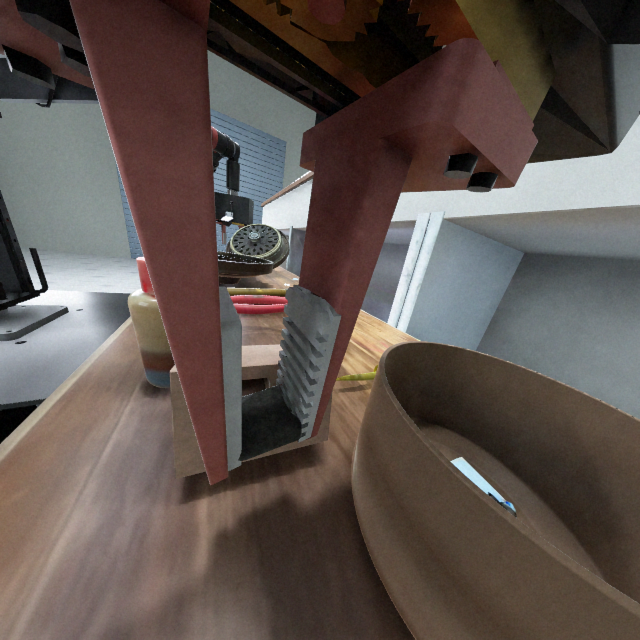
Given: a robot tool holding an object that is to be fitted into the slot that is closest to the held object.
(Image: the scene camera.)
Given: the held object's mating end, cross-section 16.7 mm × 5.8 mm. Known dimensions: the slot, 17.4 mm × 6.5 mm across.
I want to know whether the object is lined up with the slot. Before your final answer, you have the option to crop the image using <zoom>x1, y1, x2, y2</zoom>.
<zoom>170, 330, 310, 470</zoom>
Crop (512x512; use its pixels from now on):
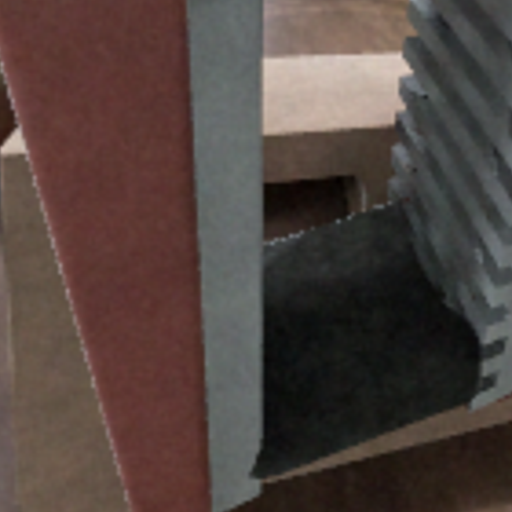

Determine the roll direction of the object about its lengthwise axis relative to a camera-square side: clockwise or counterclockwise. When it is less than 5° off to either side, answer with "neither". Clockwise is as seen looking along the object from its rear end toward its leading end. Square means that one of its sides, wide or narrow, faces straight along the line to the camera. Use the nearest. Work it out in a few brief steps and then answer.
Across its leading end, its midline runs from (224, 261) to (397, 218)
Square to the camera, that would run from (227, 275) to (396, 205)
So it's rolled about 11° clockwise
=> clockwise

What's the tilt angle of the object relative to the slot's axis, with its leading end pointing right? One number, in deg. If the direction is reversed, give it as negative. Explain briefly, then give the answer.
Leading end at (315, 238)
20 mm back along its center line: (367, 409)
If it were straight, that would be at (336, 396)
The difference has a component of 30.3 px right
At about 15.61 px/mm, that's 30.3 / 15.61 = 1.9 mm
Its rear end leans asin(1.9 / 20) = 5° that way, so its leading end points left
=> -5

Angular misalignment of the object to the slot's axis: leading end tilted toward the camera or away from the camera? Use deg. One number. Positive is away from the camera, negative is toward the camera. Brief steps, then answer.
If it were straight, the object would be seen about 31° from end-on
It's seen about 37° from end-on
Its rear end leans 37 - 31 = 6° away from the camera, so its leading end points toward the camera
=> -6

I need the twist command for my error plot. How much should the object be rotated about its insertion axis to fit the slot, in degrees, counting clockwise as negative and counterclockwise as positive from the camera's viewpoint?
-4°

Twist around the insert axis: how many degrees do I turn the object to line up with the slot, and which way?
4°, clockwise

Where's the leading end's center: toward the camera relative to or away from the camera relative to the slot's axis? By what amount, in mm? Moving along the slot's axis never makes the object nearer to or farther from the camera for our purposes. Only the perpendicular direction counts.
toward, 2.2 mm

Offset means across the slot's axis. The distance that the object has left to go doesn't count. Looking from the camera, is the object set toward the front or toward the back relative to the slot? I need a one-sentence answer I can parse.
It is set toward the front.
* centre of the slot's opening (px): (284, 209)
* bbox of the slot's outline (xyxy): [193, 172, 367, 248]
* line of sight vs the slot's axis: 29°
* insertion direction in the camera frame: [-0.37, -0.18, 0.91]
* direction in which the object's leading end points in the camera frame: [-0.46, -0.26, 0.85]
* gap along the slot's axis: 10.8 mm
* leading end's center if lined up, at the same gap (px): (287, 266)
